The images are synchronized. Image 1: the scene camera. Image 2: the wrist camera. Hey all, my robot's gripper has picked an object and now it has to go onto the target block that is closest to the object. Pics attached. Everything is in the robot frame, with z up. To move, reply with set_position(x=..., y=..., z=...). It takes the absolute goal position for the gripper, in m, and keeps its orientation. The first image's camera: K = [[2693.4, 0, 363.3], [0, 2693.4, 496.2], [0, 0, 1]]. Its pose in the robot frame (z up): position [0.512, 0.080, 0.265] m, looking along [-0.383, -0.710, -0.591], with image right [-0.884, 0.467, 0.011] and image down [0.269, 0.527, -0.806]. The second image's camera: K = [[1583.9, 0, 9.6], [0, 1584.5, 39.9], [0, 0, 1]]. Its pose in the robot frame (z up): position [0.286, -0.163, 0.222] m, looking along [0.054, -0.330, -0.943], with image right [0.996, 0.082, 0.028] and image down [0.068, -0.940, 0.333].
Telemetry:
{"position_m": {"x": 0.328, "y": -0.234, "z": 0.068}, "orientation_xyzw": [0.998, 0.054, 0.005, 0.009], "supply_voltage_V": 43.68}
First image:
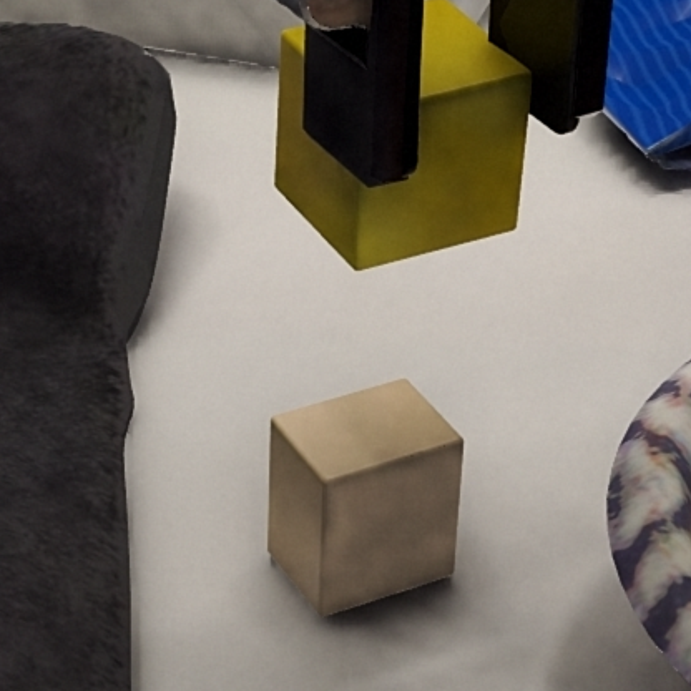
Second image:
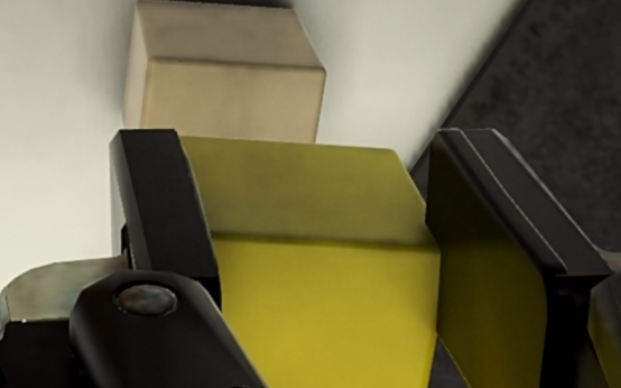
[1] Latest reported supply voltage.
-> 43.68 V
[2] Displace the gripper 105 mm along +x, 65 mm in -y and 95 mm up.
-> set_position(x=0.433, y=-0.299, z=0.163)
